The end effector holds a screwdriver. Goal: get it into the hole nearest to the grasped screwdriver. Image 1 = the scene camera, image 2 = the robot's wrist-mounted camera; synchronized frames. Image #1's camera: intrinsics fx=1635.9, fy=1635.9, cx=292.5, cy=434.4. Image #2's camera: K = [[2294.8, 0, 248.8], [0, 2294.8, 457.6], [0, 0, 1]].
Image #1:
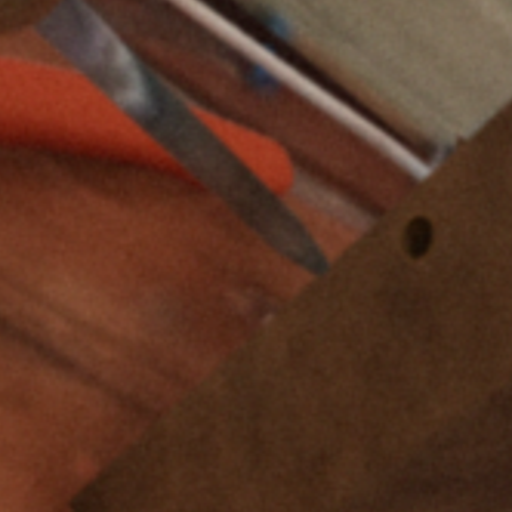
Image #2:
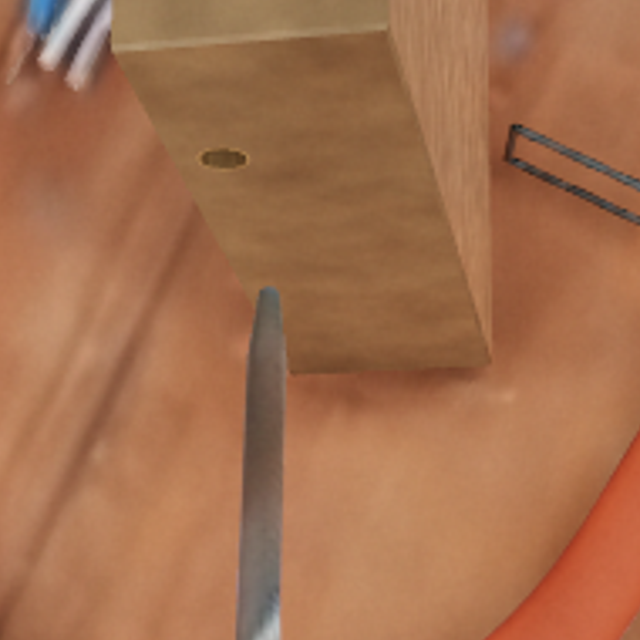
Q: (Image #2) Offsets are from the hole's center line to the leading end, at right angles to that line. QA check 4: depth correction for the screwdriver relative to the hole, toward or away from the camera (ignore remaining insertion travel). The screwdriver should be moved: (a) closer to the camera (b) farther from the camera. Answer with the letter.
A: a
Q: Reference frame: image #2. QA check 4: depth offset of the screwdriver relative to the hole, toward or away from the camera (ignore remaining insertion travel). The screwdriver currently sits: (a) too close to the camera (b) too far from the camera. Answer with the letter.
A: b
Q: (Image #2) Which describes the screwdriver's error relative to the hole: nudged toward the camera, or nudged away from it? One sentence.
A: It's nudged away from the camera.
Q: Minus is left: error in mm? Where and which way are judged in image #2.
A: 5.4 mm
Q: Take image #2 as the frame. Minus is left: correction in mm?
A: -5.4 mm
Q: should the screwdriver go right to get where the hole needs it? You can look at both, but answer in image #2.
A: no
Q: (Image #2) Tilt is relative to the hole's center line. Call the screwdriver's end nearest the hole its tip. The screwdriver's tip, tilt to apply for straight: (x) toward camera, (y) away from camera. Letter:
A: x
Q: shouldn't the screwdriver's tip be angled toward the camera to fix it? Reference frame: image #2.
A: yes
